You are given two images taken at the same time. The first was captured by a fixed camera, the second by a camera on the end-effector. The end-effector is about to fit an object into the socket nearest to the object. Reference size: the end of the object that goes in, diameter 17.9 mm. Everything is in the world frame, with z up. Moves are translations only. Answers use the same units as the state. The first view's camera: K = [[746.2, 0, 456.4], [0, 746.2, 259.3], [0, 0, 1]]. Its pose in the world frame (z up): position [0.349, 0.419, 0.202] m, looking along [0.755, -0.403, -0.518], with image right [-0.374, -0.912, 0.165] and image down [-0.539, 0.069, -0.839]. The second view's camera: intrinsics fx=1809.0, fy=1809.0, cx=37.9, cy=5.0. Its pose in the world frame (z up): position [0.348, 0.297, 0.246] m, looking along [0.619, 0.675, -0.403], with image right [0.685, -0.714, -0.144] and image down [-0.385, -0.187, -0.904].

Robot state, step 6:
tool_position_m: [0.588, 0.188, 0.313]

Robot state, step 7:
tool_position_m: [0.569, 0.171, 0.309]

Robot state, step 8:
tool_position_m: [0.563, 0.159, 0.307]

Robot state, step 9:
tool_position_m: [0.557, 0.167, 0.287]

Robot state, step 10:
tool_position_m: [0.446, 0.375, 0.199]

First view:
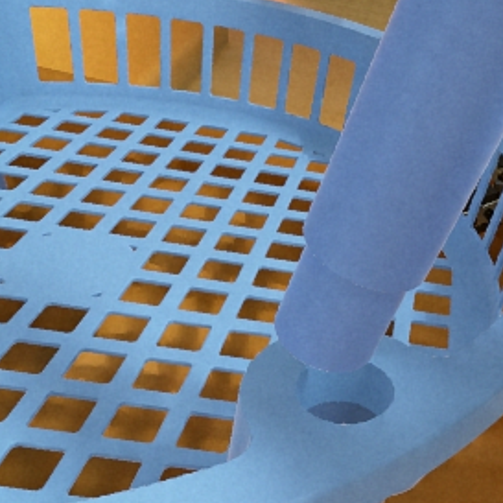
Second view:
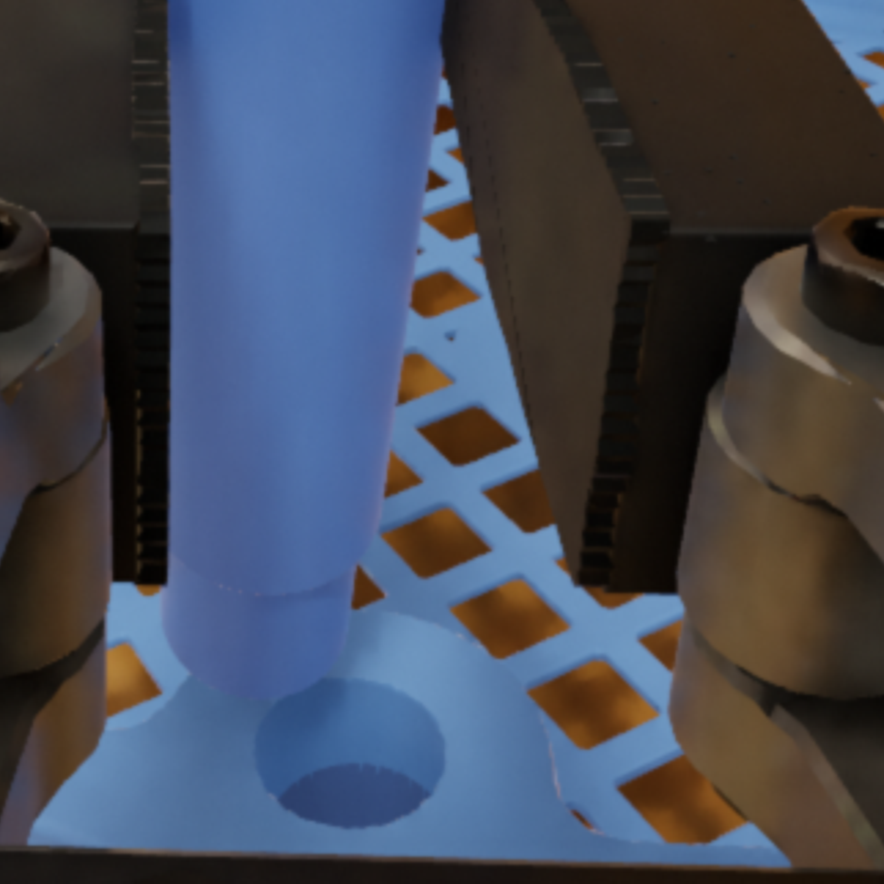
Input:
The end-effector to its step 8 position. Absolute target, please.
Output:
[0.563, 0.159, 0.307]
